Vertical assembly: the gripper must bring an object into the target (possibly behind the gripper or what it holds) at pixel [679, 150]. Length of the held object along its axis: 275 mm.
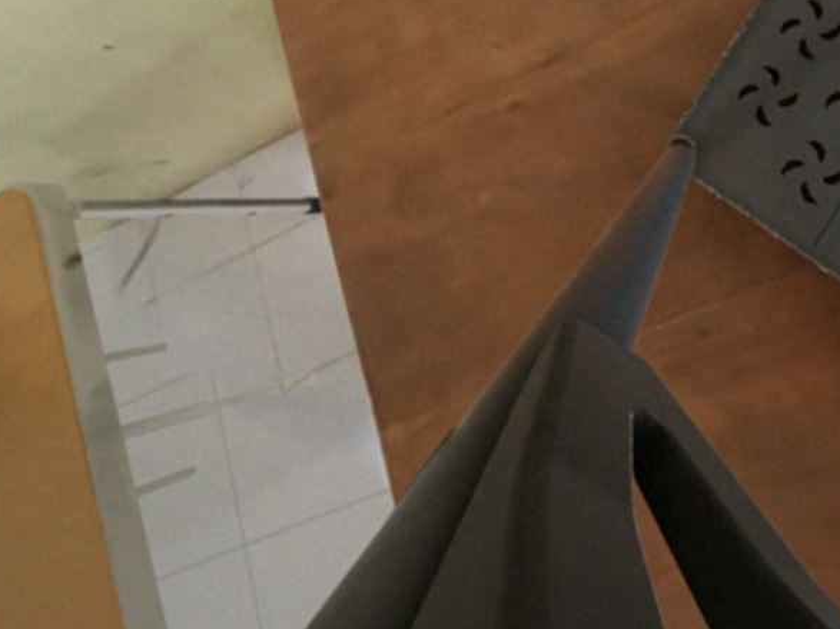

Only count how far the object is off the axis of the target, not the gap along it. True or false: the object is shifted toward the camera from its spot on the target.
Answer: True
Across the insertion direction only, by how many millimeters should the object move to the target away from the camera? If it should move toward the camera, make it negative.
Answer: +4.7 mm
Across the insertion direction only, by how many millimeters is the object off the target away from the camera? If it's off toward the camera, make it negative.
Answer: -4.7 mm
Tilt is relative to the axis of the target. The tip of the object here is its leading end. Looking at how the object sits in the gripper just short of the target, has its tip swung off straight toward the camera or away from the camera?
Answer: Its tip has swung 17° away from the camera.
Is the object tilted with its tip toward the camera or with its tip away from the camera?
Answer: It's tilted 17° with its tip away from the camera.
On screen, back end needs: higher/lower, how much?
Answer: Higher, 9°
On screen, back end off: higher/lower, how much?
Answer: Lower, 9°
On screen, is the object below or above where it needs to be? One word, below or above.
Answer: below
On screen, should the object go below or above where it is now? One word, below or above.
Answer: above
